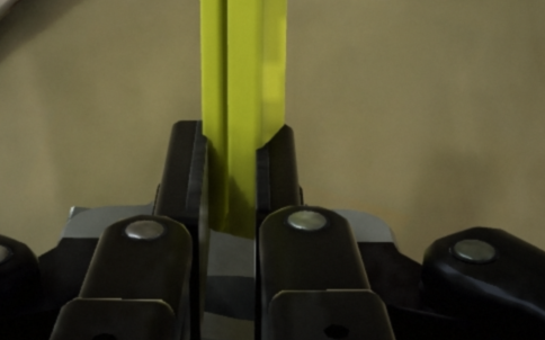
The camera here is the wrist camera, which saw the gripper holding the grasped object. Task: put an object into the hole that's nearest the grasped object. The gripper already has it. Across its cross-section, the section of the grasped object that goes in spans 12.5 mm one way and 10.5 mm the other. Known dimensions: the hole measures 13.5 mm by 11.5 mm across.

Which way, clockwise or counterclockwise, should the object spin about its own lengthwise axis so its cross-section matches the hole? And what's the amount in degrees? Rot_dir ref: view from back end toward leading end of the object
Counterclockwise, 21 degrees
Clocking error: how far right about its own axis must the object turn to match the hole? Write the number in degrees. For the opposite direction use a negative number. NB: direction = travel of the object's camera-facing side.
21
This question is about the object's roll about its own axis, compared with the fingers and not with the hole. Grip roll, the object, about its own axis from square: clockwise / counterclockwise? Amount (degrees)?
Clockwise, 20 degrees
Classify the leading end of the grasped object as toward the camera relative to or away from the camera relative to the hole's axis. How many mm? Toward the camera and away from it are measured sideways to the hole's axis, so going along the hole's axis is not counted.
Away, 0.8 mm
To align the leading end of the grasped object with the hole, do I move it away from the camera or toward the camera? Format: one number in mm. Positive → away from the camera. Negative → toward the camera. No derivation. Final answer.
-0.8
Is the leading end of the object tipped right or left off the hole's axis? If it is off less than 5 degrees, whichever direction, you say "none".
Right
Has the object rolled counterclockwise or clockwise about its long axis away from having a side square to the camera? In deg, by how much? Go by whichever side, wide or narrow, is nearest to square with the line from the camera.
Clockwise, 21 degrees
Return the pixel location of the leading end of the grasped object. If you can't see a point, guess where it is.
[242, 225]
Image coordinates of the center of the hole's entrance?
[233, 296]
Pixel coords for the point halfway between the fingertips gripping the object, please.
[234, 177]
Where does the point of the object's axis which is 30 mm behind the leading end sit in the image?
[242, 59]
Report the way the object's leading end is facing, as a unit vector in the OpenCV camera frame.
[0.01, 0.91, 0.42]
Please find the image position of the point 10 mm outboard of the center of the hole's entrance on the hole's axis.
[241, 247]
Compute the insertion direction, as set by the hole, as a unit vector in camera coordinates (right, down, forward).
[-0.12, 0.90, 0.42]
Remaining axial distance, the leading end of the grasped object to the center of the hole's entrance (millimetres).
13.8 mm
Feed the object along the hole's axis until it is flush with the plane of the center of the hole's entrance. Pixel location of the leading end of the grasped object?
[232, 293]
